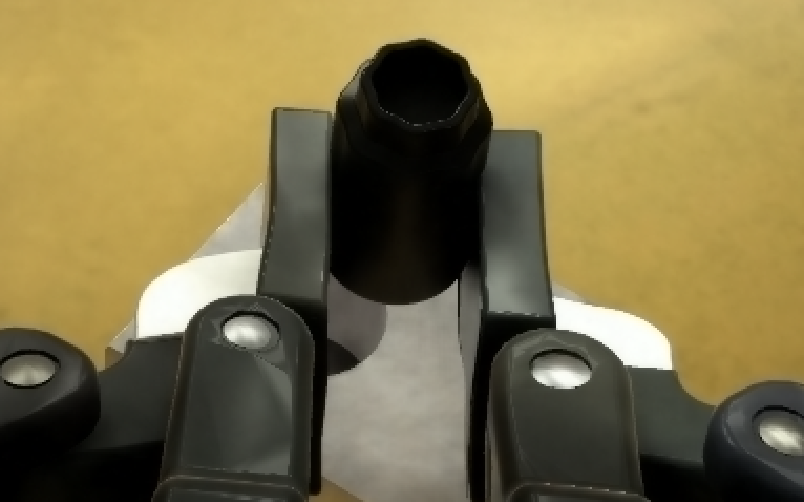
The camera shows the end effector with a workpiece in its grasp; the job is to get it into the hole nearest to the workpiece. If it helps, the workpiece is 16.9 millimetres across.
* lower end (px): (393, 239)
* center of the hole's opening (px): (307, 310)
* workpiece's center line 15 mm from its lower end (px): (406, 164)
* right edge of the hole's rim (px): (387, 322)
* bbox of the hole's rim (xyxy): [226, 247, 387, 377]
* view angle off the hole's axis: 37°
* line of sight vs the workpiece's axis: 32°
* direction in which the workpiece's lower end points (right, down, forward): [-0.07, 0.58, 0.81]
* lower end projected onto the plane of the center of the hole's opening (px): (374, 350)
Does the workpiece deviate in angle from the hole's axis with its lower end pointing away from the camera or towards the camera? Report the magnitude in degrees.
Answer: 8° away
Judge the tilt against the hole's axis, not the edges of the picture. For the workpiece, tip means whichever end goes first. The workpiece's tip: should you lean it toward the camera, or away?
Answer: toward
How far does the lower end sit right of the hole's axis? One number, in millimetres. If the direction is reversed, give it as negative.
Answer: 8.6
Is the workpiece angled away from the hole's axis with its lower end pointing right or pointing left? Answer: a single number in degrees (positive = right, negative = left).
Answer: 0
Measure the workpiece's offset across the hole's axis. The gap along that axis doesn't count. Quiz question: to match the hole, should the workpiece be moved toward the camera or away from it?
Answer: Away from it
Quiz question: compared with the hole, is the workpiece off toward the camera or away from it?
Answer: Toward it
